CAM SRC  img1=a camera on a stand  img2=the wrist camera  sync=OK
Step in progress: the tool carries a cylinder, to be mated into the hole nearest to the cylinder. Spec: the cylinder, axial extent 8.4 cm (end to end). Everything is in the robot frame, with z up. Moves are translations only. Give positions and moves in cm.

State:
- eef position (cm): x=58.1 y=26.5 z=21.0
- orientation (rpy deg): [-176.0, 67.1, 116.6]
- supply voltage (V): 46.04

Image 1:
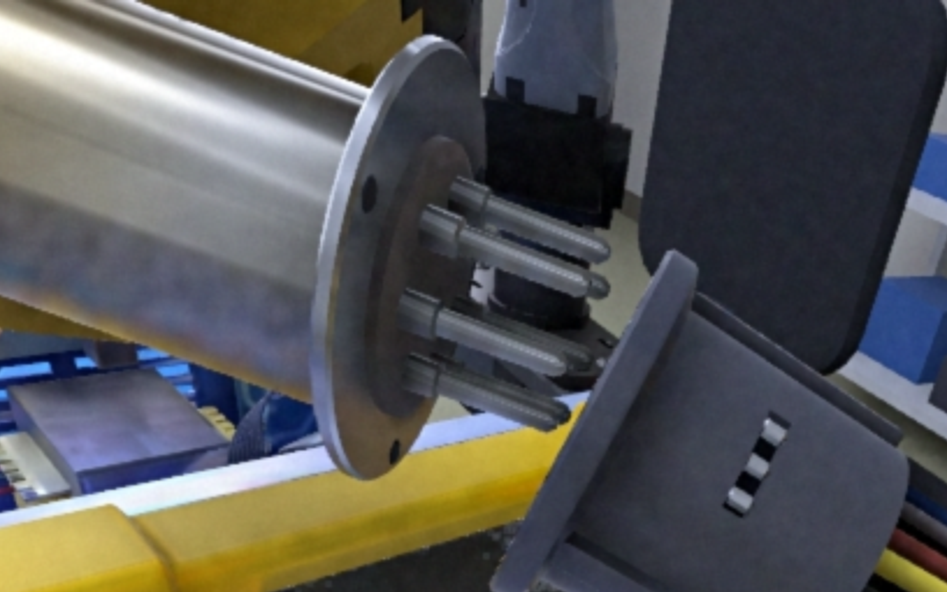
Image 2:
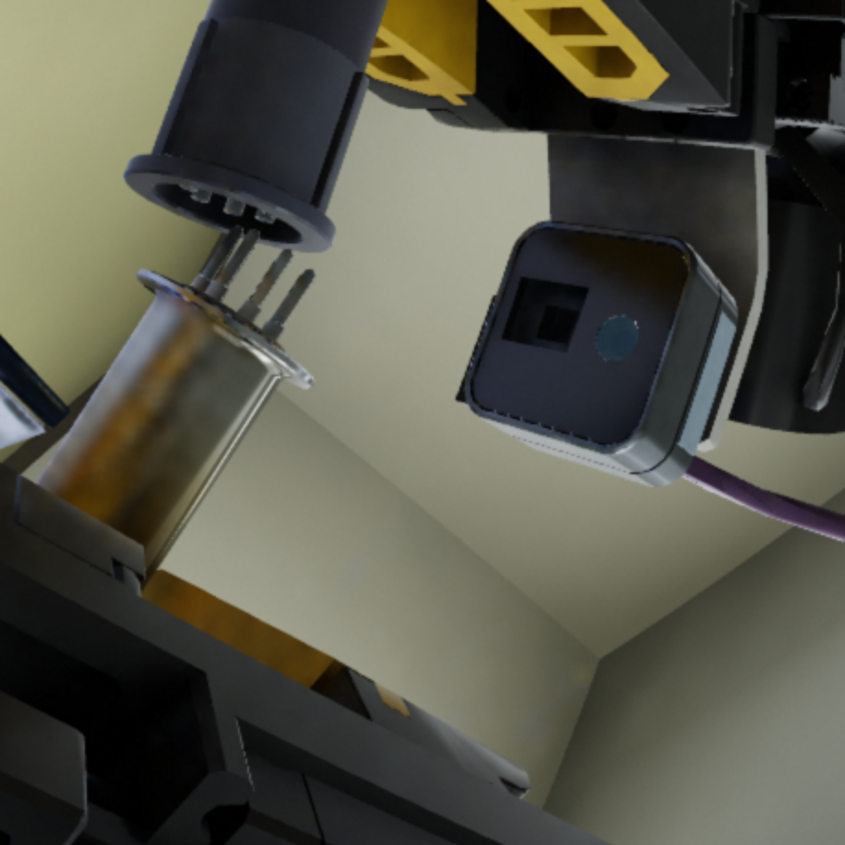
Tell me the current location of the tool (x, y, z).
x=58.1 y=26.5 z=21.0

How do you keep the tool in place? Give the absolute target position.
x=58.1 y=26.5 z=21.0
